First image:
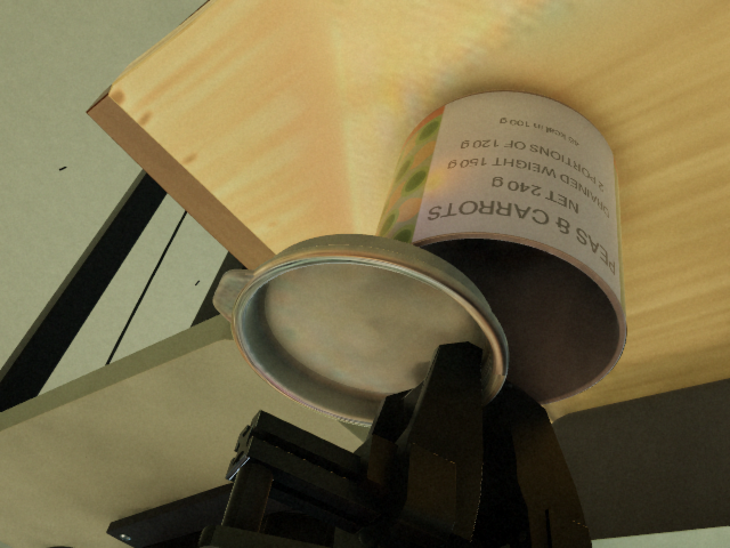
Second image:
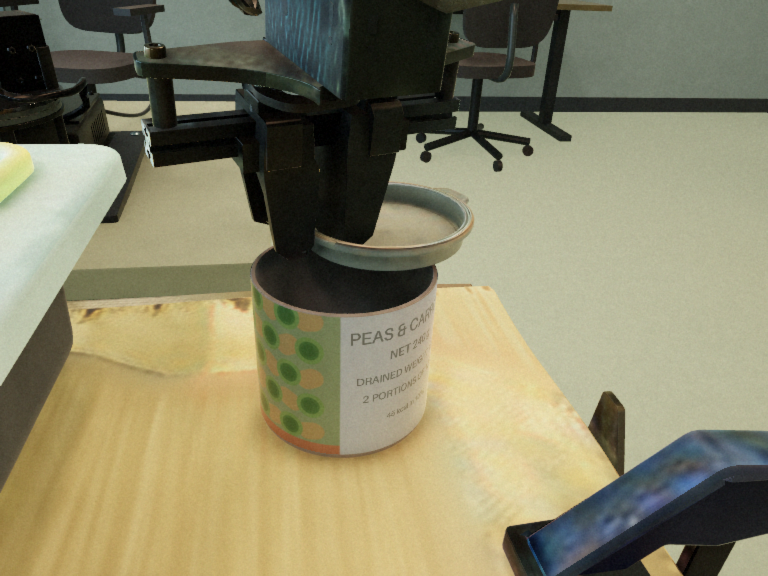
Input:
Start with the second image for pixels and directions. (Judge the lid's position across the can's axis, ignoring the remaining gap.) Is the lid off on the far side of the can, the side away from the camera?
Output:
Yes
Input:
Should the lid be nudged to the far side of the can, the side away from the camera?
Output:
No
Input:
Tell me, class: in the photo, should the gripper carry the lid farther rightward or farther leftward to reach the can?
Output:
It should carry it farther leftward.
